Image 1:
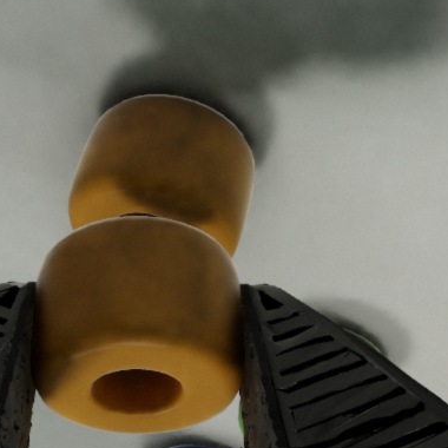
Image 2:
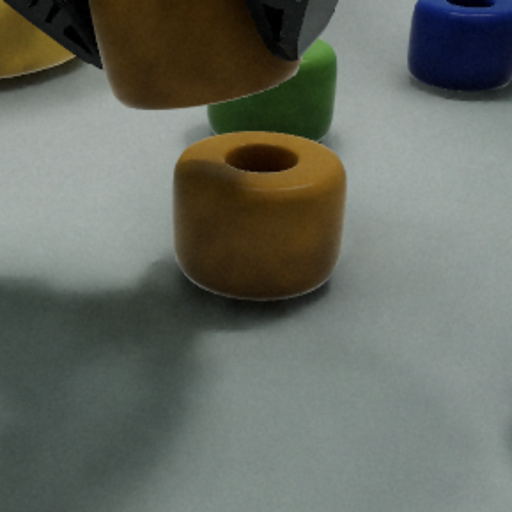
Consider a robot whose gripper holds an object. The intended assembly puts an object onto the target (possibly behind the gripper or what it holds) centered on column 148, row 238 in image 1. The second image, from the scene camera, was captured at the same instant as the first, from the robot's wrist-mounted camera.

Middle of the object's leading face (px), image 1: (138, 267)
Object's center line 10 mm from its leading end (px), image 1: (137, 330)
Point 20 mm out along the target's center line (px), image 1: (115, 348)
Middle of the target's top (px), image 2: (261, 157)
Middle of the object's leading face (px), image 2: (209, 88)
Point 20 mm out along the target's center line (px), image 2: (266, 27)
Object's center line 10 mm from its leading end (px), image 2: (196, 15)
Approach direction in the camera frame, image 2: [-0.03, 0.84, 0.55]
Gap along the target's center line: 13.6 mm
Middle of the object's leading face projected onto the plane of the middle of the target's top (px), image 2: (208, 178)
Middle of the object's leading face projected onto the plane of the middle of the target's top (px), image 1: (161, 192)
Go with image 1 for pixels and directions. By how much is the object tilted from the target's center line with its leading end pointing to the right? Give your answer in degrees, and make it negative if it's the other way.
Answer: -13.3
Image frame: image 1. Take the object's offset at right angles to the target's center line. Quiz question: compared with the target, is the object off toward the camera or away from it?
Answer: Toward it
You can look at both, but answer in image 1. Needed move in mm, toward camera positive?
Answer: -12.2 mm
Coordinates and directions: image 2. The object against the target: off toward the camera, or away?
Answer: toward the camera
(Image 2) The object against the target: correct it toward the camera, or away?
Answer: away
